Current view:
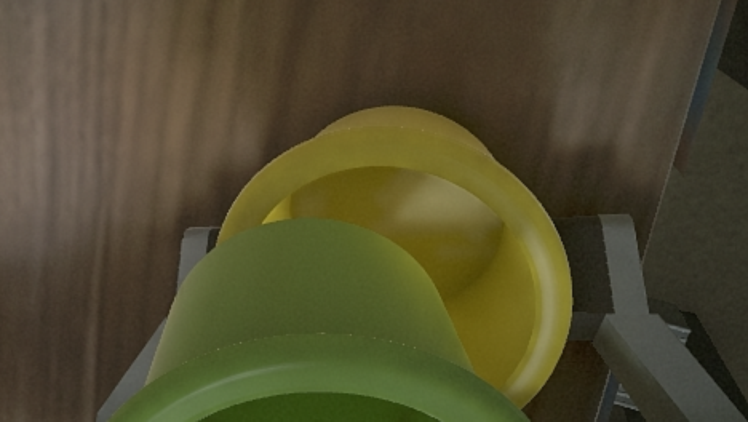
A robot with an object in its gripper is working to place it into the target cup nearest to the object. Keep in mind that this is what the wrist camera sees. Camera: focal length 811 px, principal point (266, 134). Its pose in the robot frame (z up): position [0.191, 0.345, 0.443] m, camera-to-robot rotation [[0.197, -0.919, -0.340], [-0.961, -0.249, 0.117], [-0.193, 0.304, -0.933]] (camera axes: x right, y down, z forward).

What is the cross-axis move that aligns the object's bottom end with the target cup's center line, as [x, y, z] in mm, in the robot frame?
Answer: [2.5, -9.7, 0.0]

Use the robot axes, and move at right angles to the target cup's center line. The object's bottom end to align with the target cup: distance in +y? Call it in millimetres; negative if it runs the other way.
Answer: -9.7

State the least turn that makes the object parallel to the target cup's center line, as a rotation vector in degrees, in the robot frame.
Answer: [-10, 1, 0]

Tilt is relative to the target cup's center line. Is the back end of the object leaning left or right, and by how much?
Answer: Right, 10°

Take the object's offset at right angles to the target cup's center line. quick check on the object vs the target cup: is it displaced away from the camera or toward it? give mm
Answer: away from the camera, 1.9 mm

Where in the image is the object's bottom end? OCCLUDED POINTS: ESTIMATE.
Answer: (306, 341)

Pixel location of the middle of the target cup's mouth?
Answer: (383, 303)

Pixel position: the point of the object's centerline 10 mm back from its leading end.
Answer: (309, 387)

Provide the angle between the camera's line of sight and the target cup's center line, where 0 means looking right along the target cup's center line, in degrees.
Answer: 30

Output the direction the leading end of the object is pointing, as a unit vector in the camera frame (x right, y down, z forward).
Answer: [0.02, -0.36, 0.93]

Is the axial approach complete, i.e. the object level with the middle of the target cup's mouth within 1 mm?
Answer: no

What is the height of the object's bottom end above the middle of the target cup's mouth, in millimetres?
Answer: 11.8

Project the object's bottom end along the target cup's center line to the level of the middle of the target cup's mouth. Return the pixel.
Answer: (318, 300)

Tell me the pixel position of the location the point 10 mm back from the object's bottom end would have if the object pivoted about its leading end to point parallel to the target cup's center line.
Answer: (295, 383)
